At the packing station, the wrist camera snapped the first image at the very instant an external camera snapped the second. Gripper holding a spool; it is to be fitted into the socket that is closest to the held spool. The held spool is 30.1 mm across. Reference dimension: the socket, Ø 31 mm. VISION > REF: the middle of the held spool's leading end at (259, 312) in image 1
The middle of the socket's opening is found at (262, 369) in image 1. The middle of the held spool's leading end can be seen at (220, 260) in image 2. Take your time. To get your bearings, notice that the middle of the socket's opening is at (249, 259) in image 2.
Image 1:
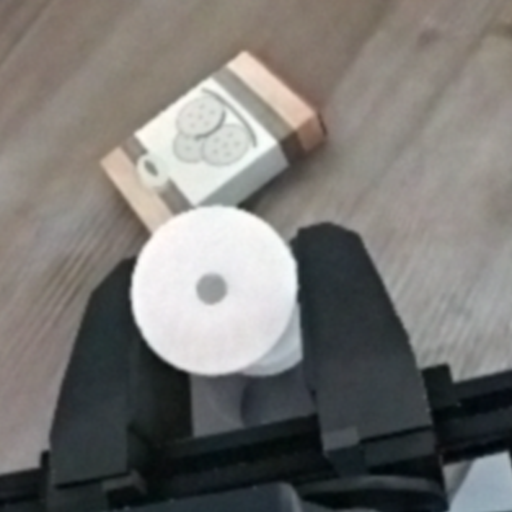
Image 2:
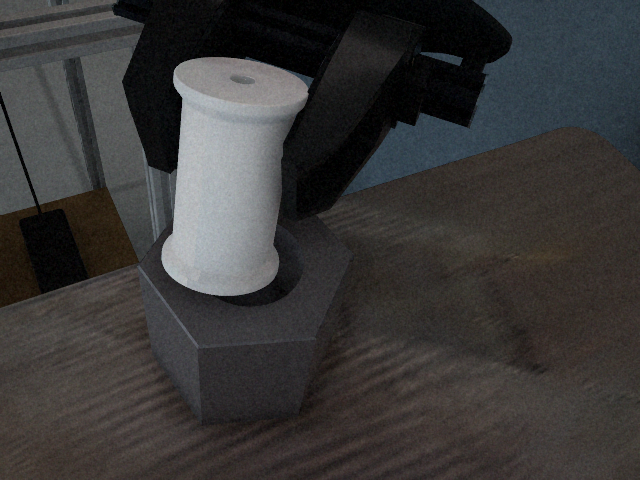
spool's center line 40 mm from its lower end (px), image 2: (238, 117)
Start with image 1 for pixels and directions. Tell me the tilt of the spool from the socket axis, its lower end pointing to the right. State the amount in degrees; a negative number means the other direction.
-6
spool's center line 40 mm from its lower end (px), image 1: (222, 294)
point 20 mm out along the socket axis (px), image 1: (236, 340)
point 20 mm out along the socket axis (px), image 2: (252, 213)
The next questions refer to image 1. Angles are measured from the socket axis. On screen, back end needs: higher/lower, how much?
Higher, 19°
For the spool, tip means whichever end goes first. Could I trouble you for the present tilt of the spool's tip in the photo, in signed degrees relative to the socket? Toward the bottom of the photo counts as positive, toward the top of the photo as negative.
-19°
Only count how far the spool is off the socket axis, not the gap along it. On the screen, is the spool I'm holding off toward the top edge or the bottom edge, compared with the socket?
top
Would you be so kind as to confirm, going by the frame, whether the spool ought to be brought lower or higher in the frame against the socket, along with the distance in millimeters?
Lower, 10.8 mm
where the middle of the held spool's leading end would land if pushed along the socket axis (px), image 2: (220, 282)
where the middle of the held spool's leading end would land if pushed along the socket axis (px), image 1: (271, 328)
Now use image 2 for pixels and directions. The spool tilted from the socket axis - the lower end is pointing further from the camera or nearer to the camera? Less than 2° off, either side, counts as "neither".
nearer
